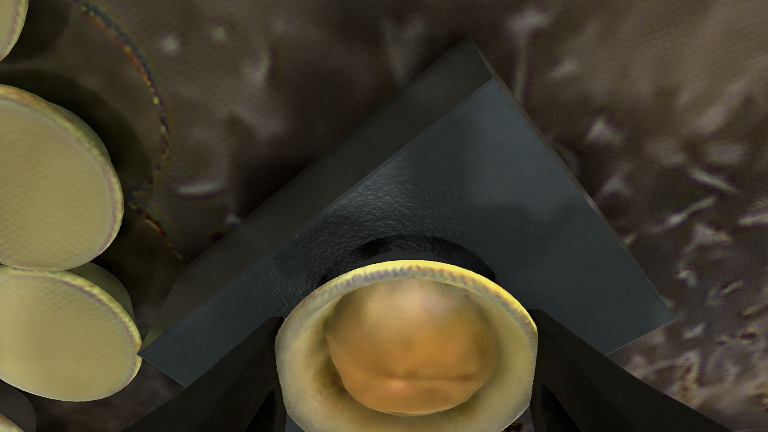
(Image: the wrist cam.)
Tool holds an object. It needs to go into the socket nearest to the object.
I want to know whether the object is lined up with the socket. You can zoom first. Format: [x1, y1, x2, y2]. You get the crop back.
[240, 82, 590, 432]
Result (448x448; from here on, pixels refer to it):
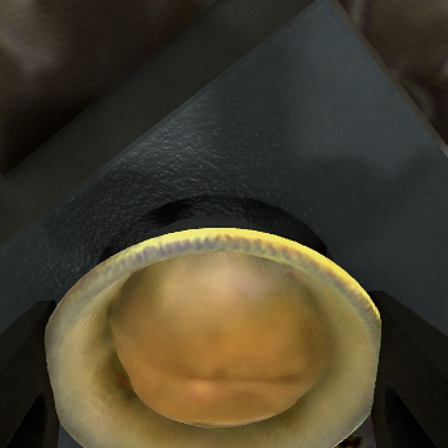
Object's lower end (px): (210, 287)
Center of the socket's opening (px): (214, 298)
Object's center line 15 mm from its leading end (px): (212, 346)
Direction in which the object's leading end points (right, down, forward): [0.01, -0.50, 0.87]
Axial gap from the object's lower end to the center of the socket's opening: 2 mm
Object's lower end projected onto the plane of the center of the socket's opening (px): (210, 279)
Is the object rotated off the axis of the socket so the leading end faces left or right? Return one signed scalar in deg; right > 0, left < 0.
+0.2
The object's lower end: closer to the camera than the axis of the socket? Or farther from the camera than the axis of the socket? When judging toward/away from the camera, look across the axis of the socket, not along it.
Closer
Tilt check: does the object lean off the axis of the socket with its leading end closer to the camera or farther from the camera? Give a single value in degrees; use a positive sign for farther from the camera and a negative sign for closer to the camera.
+1.2
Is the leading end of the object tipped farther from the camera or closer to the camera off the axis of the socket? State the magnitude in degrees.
1.2° farther
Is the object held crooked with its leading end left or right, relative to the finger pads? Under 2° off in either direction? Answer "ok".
ok
